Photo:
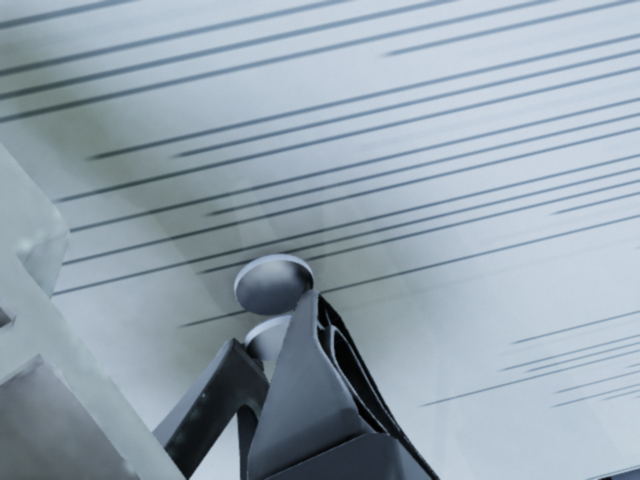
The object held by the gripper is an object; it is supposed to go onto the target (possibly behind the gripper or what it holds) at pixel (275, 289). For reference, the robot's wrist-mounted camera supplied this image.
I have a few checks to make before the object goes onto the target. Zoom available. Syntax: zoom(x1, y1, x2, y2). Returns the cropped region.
zoom(190, 200, 400, 410)
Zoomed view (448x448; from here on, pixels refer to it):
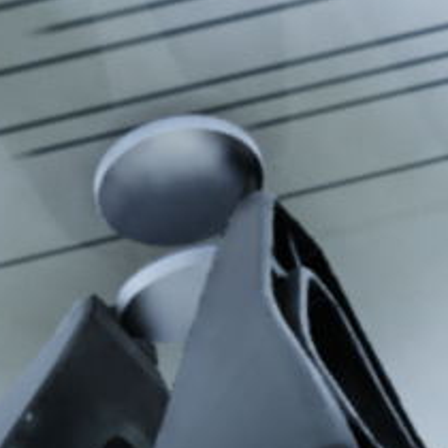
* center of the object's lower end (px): [195, 279]
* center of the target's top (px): [181, 190]
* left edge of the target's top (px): [97, 209]
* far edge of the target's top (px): [194, 245]
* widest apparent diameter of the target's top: 171 px
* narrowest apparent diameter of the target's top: 116 px
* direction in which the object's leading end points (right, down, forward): [-0.27, -0.79, 0.55]
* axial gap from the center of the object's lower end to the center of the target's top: 4 mm
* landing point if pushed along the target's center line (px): [190, 256]
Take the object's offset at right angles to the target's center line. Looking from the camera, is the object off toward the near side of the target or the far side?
Far side
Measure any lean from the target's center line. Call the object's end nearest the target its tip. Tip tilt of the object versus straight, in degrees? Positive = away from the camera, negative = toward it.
-12°
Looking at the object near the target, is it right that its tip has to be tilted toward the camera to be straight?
No
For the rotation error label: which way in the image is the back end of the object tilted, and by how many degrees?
Right, 2°
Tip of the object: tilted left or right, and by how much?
Left by 2°
